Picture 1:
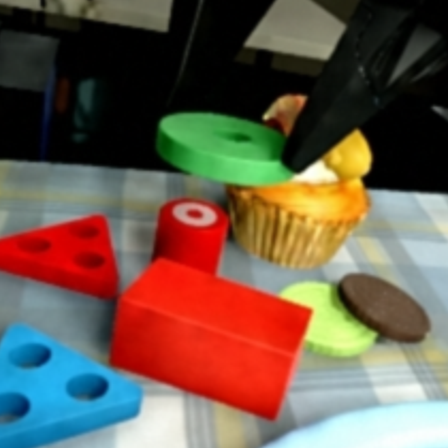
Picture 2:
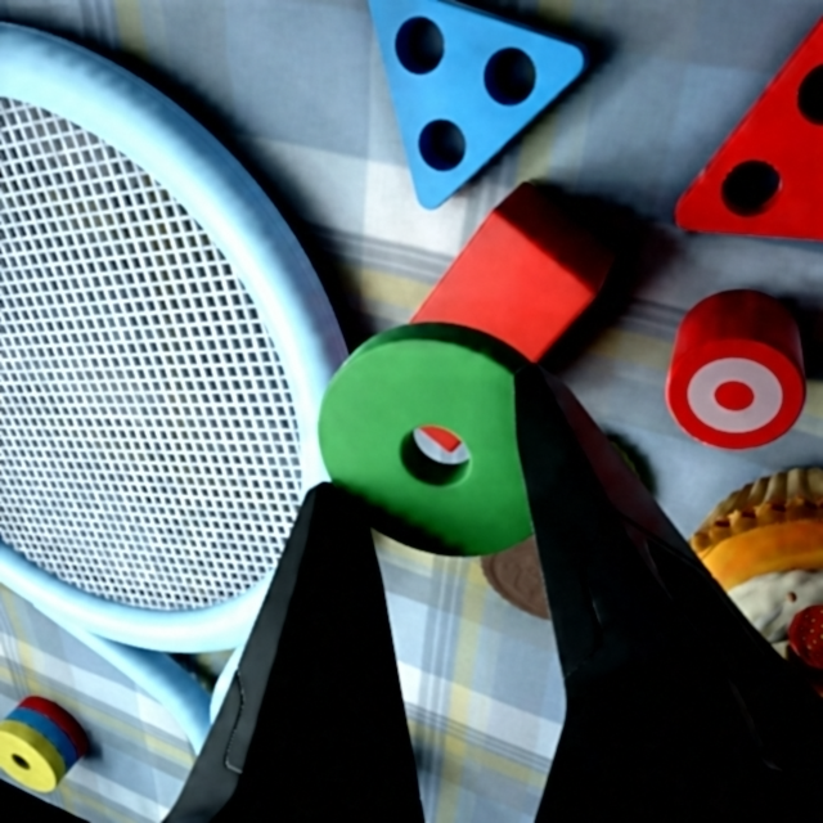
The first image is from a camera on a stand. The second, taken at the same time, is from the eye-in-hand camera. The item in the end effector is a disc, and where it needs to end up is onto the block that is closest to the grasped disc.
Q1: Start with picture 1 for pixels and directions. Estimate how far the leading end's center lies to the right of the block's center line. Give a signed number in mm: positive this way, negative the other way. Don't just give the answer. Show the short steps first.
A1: Leading end at (227, 158), block at (222, 301)
Gap along the axis ≈ 47.6 mm
Pushed straight on, it lands at (201, 284)
Its miss has a component of 23.7 px left
Scale that way ≈ 3.0 px/mm
Offset = 23.7 / 3.0 = 7.9 mm
=> -7.9
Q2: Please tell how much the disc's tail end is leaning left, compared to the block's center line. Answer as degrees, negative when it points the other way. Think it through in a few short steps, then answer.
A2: Leading end at (227, 158)
10 mm back along its center line: (233, 128)
If it were straight, that would be at (233, 129)
The difference has a component of 0.5 px left
At about 3.3 px/mm, that's 0.5 / 3.3 = 0.2 mm
Its tail end leans asin(0.2 / 10) = 1° that way, so its leading end points right
=> 1
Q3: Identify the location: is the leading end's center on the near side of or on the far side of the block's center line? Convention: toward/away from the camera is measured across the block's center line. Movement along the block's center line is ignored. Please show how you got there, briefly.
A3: Picture 1: leading end at (227, 158), block at (222, 301)
Picture 2: leading end at (446, 433), block at (469, 344)
Let g be the gap along the axis, d the offset away from picture 1's camera, and s the offset to the right in picture 1
s ≈ -7.9 mm
In picture 1 it looks 43.7 mm out along the axis: 0.82 g + 0.57 d + 0.01 s = 43.7
In picture 2 it looks 6.4 mm across the axis (right is positive): 0.98 d + 0.21 s = 6.4
Solving: g = 47.7 mm, d = 8.2 mm
=> far side
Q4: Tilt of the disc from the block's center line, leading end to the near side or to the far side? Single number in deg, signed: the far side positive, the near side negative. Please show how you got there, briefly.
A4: If it were straight, the disc would be seen about 68° from end-on
It's seen about 71° from end-on
Its tail end leans 71 - 68 = 3° to the far side, so its leading end points to the near side
=> -3
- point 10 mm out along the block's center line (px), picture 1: (227, 277)
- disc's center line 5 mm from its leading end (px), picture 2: (439, 448)
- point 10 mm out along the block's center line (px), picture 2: (456, 361)
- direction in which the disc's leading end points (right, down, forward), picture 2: [0.29, -0.49, 0.82]
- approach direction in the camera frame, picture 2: [0.36, -0.47, 0.81]
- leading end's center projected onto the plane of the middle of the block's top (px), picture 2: (513, 331)
